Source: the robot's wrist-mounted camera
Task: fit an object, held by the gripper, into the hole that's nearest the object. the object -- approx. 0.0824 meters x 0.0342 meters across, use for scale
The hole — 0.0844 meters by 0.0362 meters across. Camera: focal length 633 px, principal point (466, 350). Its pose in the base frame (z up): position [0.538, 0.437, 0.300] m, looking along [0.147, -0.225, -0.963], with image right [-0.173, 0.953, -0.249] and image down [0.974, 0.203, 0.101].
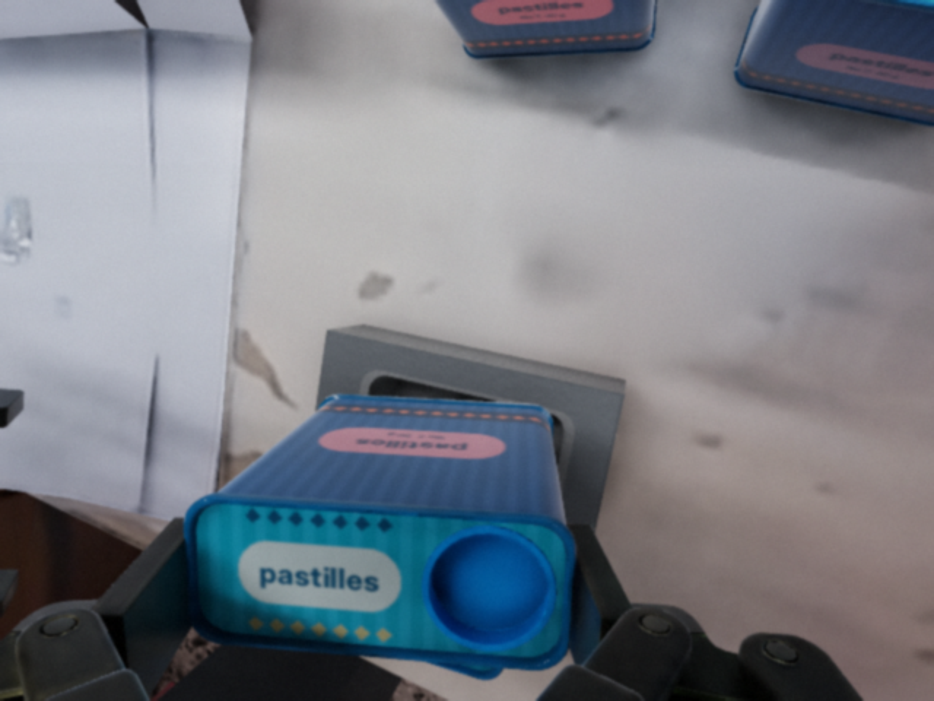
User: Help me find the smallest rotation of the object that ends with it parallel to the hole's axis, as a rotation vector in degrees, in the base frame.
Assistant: [10, -2, 0]

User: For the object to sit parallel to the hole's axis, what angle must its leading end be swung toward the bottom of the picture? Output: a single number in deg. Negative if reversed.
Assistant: 3

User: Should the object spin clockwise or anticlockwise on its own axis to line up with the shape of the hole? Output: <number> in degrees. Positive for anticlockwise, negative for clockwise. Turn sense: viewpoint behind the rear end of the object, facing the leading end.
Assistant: -8

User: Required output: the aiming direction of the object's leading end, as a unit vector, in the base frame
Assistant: [-0.03, -0.18, -0.98]

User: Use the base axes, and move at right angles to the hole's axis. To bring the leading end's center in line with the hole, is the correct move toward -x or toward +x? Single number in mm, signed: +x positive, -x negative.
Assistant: 6.3

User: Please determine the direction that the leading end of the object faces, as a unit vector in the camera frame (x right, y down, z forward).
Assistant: [0.08, -0.16, 0.98]

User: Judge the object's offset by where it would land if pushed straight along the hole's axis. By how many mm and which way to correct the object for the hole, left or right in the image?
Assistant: 1.9 mm left

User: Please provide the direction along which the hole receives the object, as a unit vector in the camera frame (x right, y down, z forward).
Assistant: [0.25, -0.10, 0.96]

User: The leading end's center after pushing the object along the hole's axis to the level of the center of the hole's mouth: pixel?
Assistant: (462, 421)

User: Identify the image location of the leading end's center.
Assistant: (434, 445)

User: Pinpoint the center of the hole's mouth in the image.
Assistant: (458, 436)

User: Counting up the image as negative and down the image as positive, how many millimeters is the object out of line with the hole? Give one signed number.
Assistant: -6.0 mm

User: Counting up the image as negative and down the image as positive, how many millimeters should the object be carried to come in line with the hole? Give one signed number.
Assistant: +6.0 mm

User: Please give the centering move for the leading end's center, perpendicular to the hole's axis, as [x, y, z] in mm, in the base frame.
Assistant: [6.3, -0.8, 0.0]

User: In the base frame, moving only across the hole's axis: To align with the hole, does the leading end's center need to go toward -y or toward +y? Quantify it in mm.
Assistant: 0.8 mm -y

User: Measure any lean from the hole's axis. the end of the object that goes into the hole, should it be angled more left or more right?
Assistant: right

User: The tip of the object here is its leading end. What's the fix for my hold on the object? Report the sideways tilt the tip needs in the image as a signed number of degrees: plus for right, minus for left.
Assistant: 10°

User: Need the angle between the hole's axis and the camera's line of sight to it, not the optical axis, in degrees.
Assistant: 20

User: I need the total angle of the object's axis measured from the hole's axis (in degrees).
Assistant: 10
